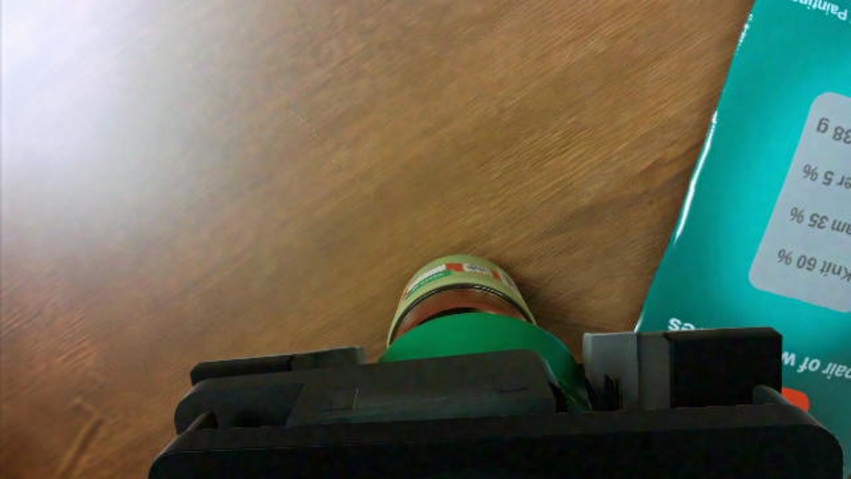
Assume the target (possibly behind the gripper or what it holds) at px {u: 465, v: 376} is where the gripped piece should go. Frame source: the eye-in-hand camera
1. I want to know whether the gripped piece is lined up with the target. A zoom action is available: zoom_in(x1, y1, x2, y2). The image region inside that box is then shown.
zoom_in(270, 129, 620, 479)
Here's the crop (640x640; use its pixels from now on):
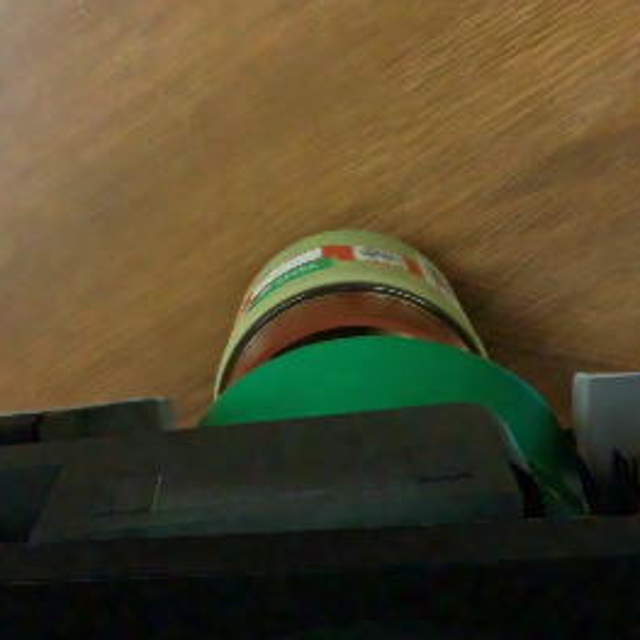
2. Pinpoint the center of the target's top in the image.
(358, 452)
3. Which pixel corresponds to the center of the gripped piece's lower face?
(376, 490)
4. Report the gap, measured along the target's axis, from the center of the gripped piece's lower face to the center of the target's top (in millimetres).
40 mm
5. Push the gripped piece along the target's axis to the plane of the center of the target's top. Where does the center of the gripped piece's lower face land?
(366, 404)
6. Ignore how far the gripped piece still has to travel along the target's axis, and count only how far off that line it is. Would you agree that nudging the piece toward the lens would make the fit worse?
Yes
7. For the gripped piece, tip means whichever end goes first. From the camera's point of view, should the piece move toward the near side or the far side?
Toward the far side.
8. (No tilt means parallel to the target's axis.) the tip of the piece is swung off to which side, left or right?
right
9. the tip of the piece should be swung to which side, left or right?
left
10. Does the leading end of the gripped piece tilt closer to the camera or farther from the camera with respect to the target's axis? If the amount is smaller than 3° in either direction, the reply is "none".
Closer
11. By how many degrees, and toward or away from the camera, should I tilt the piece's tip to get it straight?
20 degrees, away from the camera.
